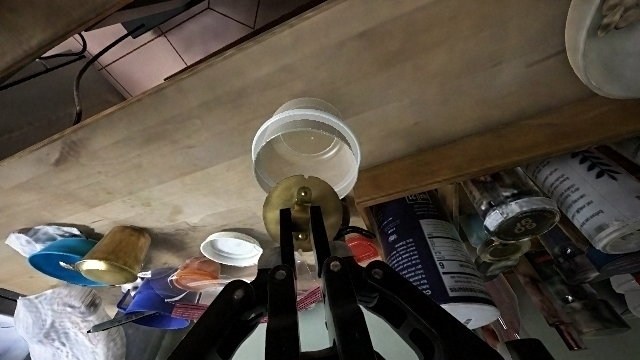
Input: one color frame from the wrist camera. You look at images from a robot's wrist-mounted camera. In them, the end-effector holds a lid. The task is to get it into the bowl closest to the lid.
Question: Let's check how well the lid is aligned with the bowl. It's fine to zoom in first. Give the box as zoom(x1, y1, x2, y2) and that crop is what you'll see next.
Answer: zoom(250, 50, 470, 270)
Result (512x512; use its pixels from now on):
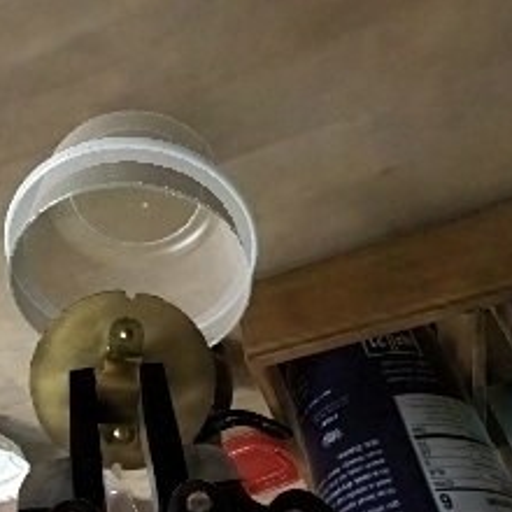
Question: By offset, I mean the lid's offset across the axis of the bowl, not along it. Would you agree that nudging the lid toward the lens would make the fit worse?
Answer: No
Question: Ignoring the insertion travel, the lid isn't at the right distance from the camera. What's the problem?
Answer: It's too far from the camera.
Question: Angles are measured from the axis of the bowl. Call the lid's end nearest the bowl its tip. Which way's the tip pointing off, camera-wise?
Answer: Away from the camera.
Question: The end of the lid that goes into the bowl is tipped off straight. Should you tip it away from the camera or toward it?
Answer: toward
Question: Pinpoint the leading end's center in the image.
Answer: [123, 381]
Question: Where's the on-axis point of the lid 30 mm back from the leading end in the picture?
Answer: [118, 410]
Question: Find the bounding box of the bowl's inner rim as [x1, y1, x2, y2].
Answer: [10, 187, 247, 366]
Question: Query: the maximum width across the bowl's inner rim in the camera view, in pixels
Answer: 238 px
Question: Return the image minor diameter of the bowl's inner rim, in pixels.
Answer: 179 px
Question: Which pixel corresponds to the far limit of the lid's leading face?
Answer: [116, 469]
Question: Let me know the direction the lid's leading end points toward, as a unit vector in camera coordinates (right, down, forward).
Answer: [-0.04, -0.11, 0.99]
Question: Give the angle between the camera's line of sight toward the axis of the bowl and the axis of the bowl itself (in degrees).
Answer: 42°
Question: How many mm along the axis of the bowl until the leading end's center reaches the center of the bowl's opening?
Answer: 32.4 mm
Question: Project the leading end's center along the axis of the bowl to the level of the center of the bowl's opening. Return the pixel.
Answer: [127, 311]
